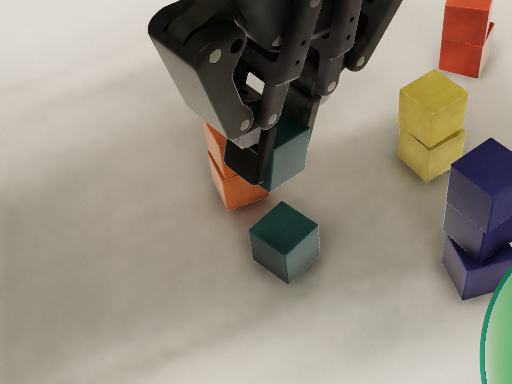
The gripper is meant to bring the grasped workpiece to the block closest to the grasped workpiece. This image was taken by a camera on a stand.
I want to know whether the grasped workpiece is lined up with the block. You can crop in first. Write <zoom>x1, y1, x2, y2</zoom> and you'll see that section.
<zoom>140, 90, 330, 280</zoom>
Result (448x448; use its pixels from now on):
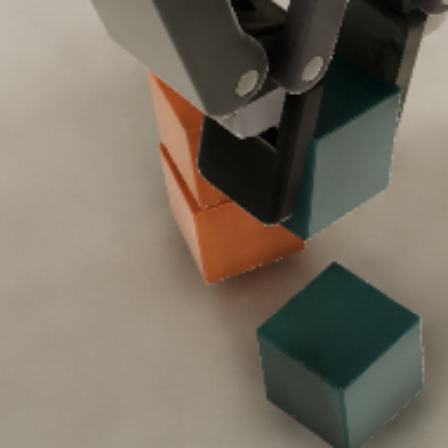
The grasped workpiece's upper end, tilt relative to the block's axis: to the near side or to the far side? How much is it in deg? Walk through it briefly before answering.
Lower end at (302, 185)
10 mm back along its center line: (305, 146)
If it were straight, that would be at (297, 151)
The difference has a component of 4.7 px to the far side
At about 3.63 px/mm, that's 4.7 / 3.63 = 1.3 mm
Its upper end leans asin(1.3 / 10) = 7° that way, so its lower end points to the near side
=> Far side, 7°
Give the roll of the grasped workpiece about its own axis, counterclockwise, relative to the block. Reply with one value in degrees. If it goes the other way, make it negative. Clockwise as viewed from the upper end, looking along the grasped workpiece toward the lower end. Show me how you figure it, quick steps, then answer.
Across its lower end, its midline runs from (256, 156) to (348, 215)
Matched to the block, that would run from (257, 156) to (348, 216)
So it's rolled about 0°
=> 0
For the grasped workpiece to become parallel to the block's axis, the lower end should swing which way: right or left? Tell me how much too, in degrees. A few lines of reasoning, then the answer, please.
Lower end at (302, 185)
10 mm back along its center line: (305, 146)
If it were straight, that would be at (297, 151)
The difference has a component of 8.2 px right
At about 5.04 px/mm, that's 8.2 / 5.04 = 1.6 mm
Its upper end leans asin(1.6 / 10) = 9° that way, so its lower end points left
=> Right, 9°
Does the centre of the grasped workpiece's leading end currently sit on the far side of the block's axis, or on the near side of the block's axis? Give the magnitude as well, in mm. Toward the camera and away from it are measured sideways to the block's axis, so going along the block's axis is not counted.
Far side, 9.1 mm
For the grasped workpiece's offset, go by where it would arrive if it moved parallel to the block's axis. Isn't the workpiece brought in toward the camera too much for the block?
No
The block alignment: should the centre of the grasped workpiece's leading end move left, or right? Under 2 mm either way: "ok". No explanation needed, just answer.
Right
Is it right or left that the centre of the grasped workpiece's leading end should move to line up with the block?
Right
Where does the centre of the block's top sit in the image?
(337, 323)
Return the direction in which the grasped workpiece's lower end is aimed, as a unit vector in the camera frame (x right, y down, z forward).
[-0.06, 0.75, 0.65]
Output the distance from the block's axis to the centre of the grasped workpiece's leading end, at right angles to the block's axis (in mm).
9.9 mm
